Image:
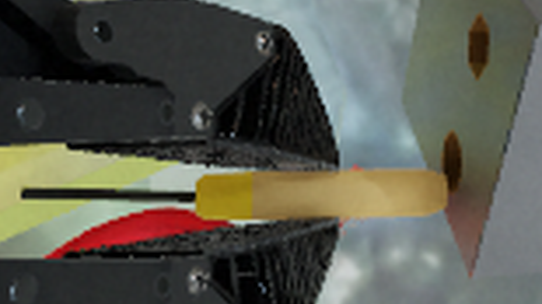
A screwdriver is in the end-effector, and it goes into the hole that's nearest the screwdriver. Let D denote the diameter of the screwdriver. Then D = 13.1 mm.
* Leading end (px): [442, 192]
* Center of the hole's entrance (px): [451, 162]
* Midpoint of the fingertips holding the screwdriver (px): [322, 194]
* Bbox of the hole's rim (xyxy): [442, 132, 461, 192]
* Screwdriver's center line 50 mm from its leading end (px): [249, 195]
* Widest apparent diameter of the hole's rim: 59 px
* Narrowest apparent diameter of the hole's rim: 19 px
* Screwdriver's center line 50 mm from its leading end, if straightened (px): [249, 198]
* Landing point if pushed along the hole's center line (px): [454, 191]

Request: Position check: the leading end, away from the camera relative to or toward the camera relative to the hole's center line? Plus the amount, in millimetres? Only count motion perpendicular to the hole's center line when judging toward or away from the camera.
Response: Hard to tell from this view: probably between 9 mm toward and 5 mm away. I'd look again from closer, or from another side.
